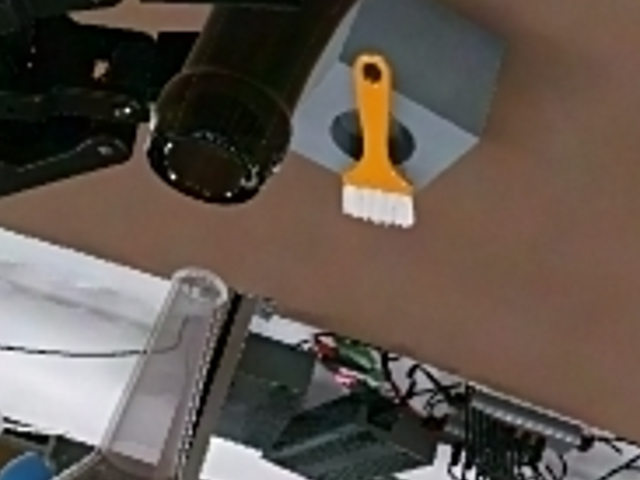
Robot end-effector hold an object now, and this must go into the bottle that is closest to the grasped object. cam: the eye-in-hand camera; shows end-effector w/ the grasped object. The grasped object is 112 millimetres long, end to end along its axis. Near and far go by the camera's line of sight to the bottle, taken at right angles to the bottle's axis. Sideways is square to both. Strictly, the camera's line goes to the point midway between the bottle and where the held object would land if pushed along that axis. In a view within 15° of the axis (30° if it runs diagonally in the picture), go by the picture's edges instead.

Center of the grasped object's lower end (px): (200, 285)
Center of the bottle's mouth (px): (203, 169)
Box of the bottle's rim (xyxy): [162, 141, 245, 195]
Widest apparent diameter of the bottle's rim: 87 px
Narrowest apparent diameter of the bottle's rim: 47 px
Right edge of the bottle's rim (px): (244, 185)
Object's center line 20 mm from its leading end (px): (172, 361)
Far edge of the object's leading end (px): (193, 300)
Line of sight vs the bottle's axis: 57.1°
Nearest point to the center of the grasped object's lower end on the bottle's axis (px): (157, 281)
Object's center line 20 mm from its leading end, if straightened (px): (169, 368)
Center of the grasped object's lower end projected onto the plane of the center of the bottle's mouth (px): (245, 171)

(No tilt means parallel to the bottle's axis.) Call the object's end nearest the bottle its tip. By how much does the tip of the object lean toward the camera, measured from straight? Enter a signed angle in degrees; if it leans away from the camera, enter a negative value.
-9.7°

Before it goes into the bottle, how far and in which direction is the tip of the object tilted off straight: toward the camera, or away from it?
9.7° away from the camera

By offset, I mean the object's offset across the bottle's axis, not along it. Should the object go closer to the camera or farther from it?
Farther

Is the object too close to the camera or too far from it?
Too close
